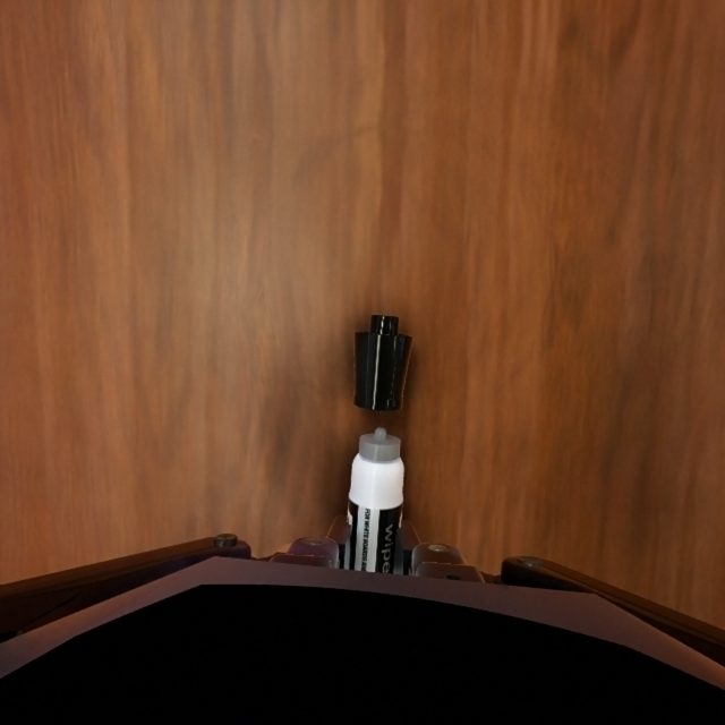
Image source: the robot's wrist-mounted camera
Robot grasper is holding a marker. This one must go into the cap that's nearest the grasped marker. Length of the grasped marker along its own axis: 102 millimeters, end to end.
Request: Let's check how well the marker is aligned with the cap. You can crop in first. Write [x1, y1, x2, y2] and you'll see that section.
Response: [260, 320, 490, 550]
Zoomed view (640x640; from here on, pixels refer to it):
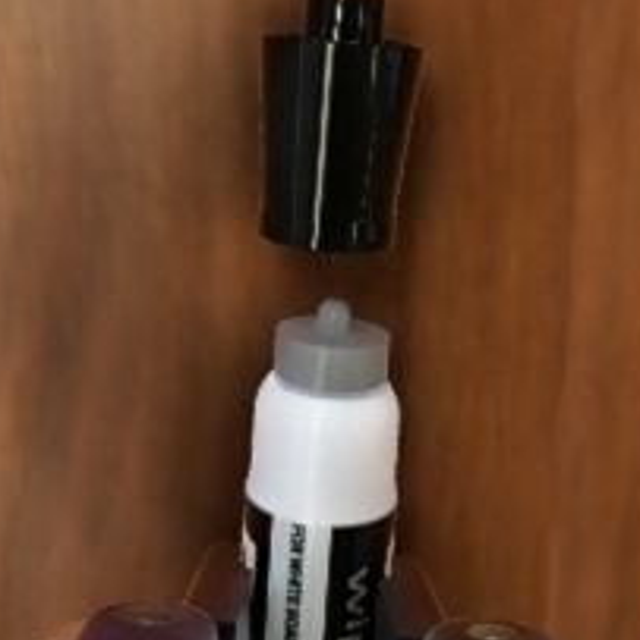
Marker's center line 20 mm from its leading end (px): x=323, y=467
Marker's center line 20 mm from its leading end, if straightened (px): x=320, y=467
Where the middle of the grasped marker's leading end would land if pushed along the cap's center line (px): x=340, y=240
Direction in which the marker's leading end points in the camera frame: [0.07, -0.99, -0.10]
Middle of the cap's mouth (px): x=325, y=238
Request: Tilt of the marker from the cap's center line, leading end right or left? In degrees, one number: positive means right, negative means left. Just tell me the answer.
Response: -1
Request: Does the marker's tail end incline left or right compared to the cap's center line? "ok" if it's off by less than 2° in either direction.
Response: ok
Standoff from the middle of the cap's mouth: 6.9 mm
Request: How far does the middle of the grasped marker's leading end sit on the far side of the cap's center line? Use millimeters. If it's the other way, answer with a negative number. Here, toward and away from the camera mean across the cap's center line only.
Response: -0.3
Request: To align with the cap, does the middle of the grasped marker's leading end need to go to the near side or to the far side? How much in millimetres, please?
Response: 0.3 mm to the far side
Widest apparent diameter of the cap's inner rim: 123 px
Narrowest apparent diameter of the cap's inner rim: 25 px
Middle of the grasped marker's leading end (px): x=335, y=299
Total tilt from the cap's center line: 1°
